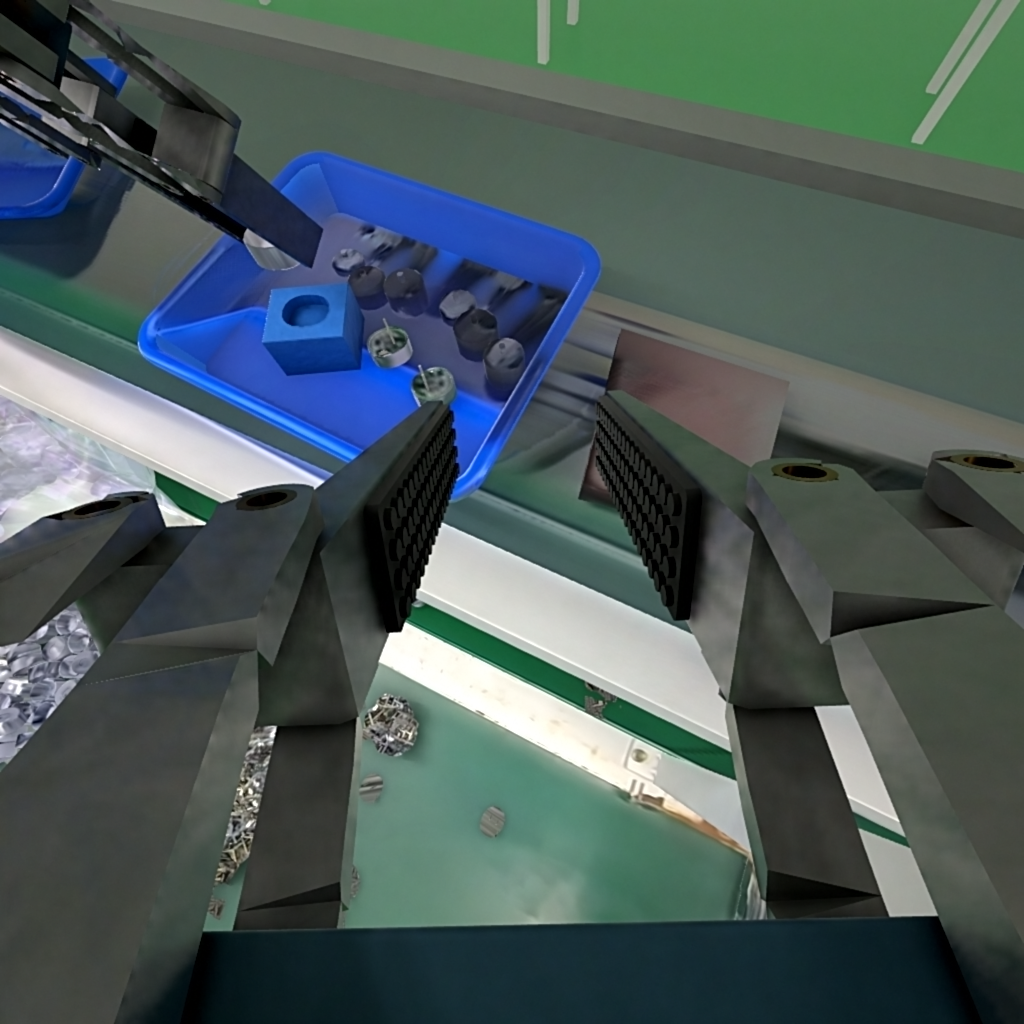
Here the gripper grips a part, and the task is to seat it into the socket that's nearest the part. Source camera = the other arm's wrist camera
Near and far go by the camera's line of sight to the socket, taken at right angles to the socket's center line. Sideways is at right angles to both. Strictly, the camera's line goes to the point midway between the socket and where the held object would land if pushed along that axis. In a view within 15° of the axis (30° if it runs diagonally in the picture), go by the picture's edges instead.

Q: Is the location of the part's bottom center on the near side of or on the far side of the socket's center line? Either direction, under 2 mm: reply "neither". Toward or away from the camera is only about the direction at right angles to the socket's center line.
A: neither

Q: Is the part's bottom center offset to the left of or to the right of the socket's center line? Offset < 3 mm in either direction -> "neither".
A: right

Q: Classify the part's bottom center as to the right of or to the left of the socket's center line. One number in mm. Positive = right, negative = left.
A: +4.6
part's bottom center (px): [282, 255]
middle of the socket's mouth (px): [305, 310]
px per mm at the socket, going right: 1.6
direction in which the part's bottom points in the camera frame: [0.07, 0.38, 0.92]
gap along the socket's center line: 37.7 mm
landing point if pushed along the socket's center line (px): [312, 306]
